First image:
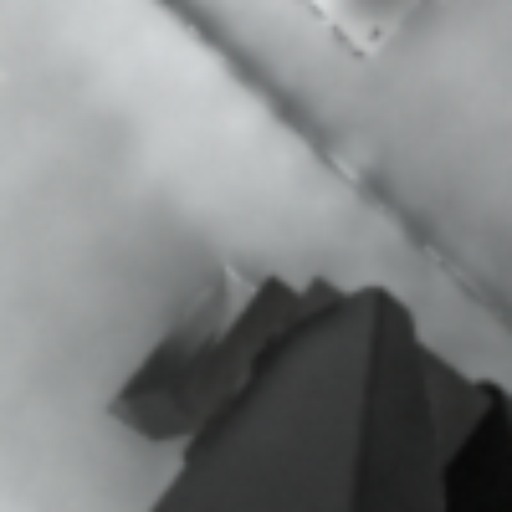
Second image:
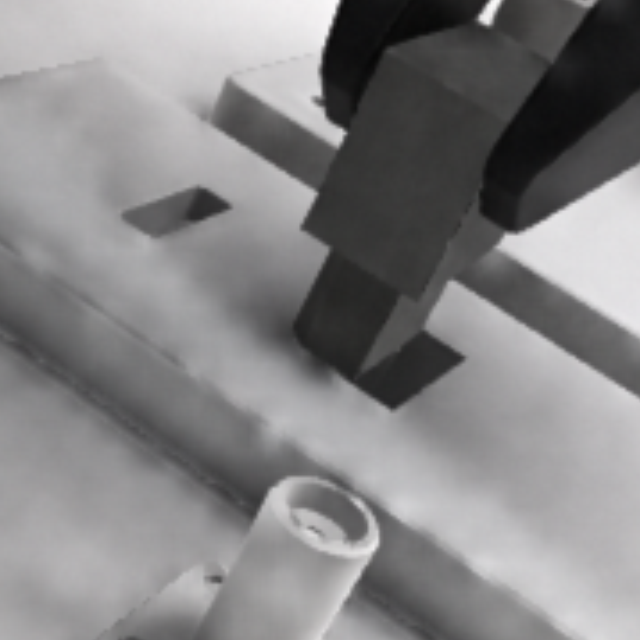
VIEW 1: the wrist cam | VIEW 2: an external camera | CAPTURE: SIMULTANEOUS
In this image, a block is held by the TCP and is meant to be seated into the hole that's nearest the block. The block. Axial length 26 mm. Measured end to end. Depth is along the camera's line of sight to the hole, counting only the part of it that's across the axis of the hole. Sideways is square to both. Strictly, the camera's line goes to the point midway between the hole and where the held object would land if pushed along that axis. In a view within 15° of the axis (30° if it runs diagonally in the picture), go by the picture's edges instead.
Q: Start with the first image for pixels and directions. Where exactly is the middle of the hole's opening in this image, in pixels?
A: [199, 364]
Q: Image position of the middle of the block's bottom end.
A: [249, 359]
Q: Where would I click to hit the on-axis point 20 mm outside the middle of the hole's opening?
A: [282, 448]
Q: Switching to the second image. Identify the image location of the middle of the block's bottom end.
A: [354, 332]
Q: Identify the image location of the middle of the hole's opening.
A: [389, 354]
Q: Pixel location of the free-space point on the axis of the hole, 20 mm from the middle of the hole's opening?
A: [494, 166]
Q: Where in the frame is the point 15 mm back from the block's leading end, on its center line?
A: [429, 190]
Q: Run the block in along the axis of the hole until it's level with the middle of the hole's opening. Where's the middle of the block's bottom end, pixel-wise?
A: [347, 345]
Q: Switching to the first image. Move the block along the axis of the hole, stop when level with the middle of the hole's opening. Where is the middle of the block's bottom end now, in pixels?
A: [243, 353]
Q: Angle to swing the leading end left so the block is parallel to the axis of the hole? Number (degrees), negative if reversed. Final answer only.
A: -1
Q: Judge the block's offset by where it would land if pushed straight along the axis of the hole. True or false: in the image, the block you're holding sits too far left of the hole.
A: False
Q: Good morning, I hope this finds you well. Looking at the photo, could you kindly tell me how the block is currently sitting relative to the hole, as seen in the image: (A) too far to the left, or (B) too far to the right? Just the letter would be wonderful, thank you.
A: B
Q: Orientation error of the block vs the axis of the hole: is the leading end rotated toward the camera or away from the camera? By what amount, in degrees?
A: 0 deg
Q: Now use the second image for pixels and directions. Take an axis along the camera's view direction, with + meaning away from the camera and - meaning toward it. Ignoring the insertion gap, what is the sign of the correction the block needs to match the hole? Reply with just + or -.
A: +
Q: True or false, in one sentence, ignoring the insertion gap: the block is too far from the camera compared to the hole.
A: False, it is not too far from the camera.
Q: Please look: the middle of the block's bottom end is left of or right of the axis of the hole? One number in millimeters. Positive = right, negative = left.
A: -4.0
